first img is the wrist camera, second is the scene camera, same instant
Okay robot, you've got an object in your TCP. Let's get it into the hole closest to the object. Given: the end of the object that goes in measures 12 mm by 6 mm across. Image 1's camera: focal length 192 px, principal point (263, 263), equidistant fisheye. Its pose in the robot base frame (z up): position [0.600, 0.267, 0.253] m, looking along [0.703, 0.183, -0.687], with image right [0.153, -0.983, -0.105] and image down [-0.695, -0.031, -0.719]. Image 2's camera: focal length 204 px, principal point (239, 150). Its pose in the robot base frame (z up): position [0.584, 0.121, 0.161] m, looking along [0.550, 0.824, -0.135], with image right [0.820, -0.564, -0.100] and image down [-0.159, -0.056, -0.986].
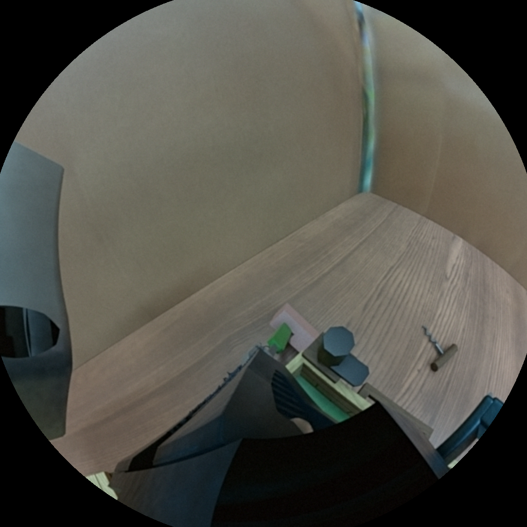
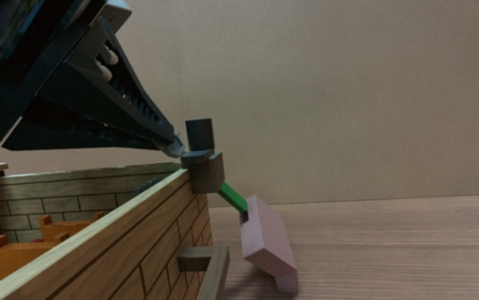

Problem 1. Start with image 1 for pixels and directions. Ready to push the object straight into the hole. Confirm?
No. Swing the object's back end 4.1 deg right and 2.6 deg to the far side, pivoting on its leading end. Roll it 6.3 deg counterclockwise, as seen from its back end. Move the object 2.3 mm right and 5.7 mm to the far side. Then slide it straight in.

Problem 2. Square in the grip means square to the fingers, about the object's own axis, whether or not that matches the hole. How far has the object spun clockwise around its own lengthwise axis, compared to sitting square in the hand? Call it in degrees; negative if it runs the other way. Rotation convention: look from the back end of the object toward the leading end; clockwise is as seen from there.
6.7
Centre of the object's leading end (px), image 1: (286, 327)
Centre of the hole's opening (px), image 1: (287, 332)
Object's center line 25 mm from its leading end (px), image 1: (282, 334)
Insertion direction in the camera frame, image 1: [0.18, 0.05, 0.98]
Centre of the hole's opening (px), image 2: (245, 216)
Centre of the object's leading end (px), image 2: (245, 208)
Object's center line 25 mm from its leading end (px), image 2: (228, 193)
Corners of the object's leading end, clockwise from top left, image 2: (242, 205), (247, 203), (247, 211), (242, 213)
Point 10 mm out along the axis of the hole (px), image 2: (238, 211)
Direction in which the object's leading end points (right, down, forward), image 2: [0.64, 0.66, 0.40]
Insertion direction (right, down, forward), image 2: [0.63, 0.61, 0.47]
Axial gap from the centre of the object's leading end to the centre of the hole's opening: 3.7 mm
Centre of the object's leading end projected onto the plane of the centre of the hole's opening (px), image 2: (247, 210)
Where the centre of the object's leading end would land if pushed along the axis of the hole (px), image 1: (286, 326)

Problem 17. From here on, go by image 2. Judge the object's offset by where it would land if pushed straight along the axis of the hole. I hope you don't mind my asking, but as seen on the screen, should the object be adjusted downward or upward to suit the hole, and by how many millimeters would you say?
Downward, 5.8 mm

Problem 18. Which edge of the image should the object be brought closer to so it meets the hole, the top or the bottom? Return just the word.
bottom
